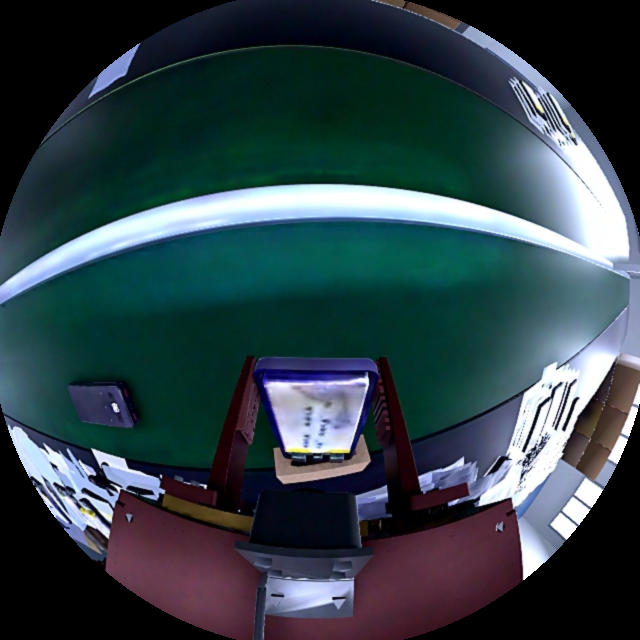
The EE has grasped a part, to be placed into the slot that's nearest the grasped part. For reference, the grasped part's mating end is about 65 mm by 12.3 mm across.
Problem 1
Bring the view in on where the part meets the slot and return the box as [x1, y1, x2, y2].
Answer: [240, 360, 390, 510]
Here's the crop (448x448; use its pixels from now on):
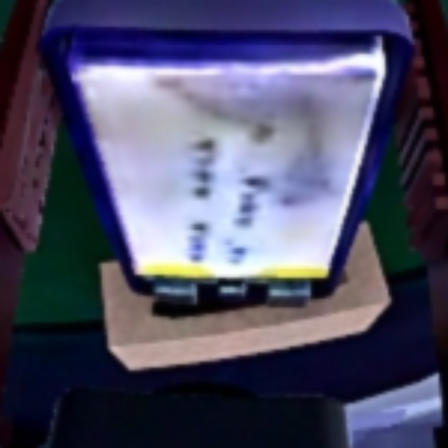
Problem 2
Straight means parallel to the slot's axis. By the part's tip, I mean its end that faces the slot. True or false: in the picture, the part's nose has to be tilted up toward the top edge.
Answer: True
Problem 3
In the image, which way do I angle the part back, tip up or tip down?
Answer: Tip up
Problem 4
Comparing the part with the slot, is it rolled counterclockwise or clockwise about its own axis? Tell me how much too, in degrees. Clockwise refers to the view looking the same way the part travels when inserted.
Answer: 11° clockwise
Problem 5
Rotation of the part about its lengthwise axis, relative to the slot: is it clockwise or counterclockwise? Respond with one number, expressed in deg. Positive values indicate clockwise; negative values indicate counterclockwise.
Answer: 11
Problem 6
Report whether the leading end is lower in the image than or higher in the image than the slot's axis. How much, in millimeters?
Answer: 1.1 mm lower
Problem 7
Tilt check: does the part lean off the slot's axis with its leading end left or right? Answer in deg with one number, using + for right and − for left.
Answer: 1
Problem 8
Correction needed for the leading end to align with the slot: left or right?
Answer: right
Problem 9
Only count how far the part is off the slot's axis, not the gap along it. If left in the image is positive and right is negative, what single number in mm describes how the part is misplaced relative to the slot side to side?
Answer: +4.6 mm
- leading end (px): (232, 290)
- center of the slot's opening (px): (246, 287)
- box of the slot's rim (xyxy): [143, 253, 346, 317]
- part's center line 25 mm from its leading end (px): (231, 264)
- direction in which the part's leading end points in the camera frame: [0.00, 0.80, 0.60]
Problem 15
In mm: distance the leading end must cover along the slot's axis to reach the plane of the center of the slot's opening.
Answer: Can't tell exactly when looking along the axis: probably 0 to 6 mm. A side view would settle it.
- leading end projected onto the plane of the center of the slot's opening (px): (232, 290)
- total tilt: 4°
